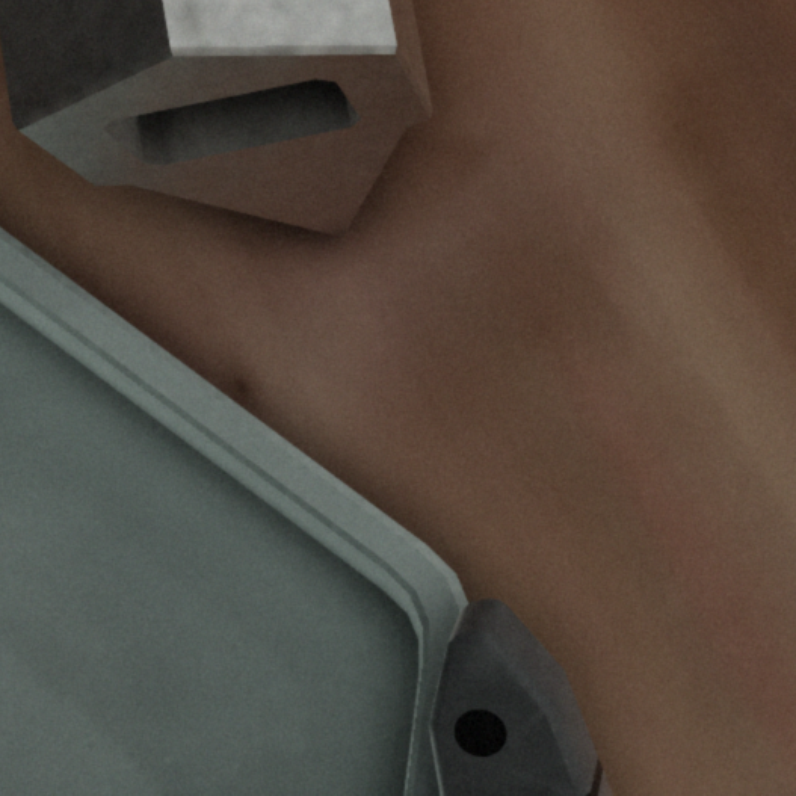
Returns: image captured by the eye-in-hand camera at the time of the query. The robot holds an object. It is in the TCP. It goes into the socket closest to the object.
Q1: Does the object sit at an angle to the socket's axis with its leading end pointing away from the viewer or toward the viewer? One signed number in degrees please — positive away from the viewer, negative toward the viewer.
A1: -24
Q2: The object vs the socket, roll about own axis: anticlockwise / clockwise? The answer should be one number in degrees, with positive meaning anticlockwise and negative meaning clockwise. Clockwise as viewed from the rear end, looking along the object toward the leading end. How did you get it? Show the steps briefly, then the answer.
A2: Across its leading end, its midline runs from (446, 620) to (503, 610)
Matched to the socket, that would run from (445, 621) to (503, 608)
So it's rolled about 8° anticlockwise
Answer: 8
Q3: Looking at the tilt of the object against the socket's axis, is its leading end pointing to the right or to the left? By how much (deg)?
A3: 6 deg left
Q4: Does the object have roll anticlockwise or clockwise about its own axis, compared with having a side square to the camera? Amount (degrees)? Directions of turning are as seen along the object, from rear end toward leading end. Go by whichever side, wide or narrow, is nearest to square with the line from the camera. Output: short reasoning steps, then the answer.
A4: Across its leading end, its midline runs from (446, 620) to (503, 610)
Square to the camera, that would run from (445, 623) to (503, 606)
So it's rolled about 16° anticlockwise
Answer: 16 deg anticlockwise
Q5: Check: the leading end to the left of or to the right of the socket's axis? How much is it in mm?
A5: 11.5 mm right
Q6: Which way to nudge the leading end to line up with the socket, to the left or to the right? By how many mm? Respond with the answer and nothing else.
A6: 11.5 mm left
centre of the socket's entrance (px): (236, 124)
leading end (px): (474, 615)
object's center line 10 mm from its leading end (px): (506, 731)
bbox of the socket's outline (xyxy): [95, 76, 364, 168]
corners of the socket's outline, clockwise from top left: (95, 123), (331, 76), (364, 124), (149, 168)
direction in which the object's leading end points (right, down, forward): [-0.22, -0.94, -0.27]
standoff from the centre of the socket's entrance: 41.3 mm
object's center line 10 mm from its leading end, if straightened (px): (498, 747)
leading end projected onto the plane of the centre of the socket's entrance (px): (381, 99)
